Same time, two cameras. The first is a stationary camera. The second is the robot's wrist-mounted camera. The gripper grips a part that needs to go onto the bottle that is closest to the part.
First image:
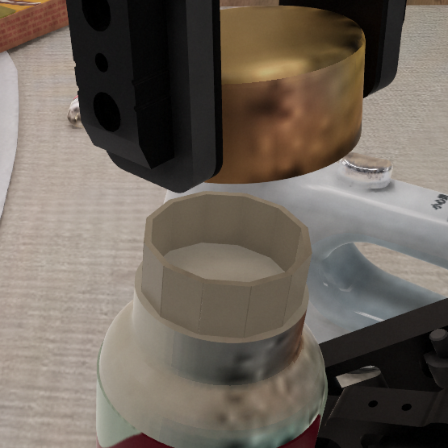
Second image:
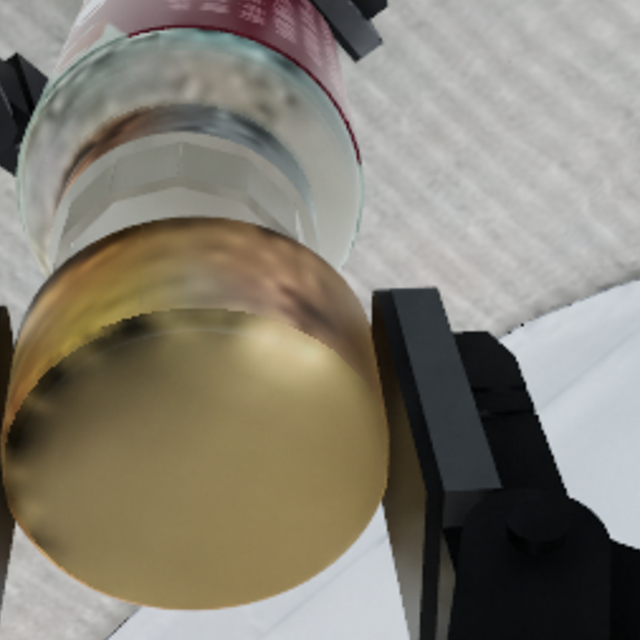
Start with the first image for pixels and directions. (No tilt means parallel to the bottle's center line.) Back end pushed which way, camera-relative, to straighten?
Toward the camera.

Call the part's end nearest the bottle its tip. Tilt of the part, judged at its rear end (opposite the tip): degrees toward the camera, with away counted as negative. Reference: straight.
-4.0°

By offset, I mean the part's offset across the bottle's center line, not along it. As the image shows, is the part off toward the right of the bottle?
Yes

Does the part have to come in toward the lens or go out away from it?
out

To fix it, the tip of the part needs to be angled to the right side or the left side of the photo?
It needs to be angled to the left side.
